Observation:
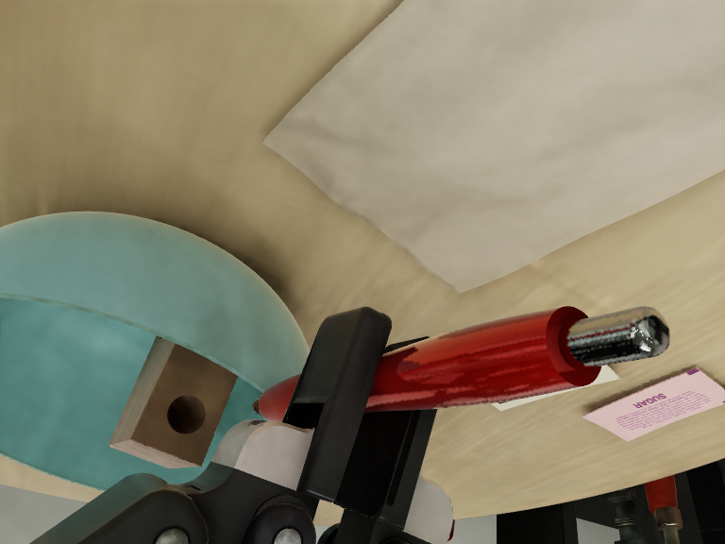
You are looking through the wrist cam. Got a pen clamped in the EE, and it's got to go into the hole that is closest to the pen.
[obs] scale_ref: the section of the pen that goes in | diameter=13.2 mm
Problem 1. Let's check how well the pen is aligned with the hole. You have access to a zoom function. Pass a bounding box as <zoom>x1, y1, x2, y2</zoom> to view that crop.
<zoom>130, 310, 330, 510</zoom>
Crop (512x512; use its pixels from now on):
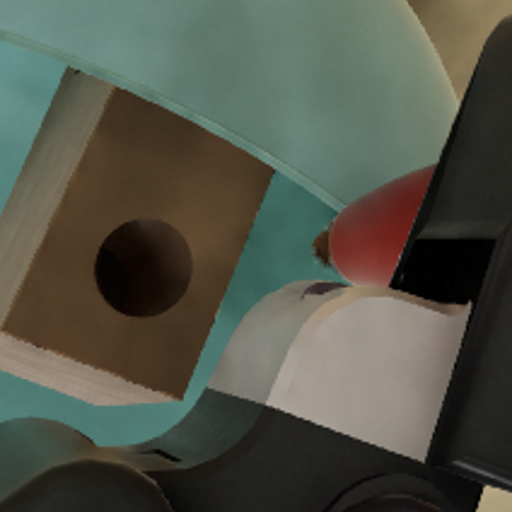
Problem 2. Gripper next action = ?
Move the pen 4.9 mm toward the top of the picture and 6.2 mm nearer to the camera. Then guide it straight in.
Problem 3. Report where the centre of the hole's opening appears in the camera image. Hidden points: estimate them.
(144, 267)
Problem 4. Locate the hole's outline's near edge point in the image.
(96, 281)
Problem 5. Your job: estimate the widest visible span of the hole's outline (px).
101
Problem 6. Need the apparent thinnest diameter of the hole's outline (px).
96
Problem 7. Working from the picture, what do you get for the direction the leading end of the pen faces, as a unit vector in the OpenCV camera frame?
[-0.49, 0.26, 0.83]
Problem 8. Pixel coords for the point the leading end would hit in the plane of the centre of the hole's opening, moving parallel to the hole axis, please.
(192, 287)
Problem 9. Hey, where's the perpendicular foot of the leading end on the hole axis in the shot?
(269, 225)
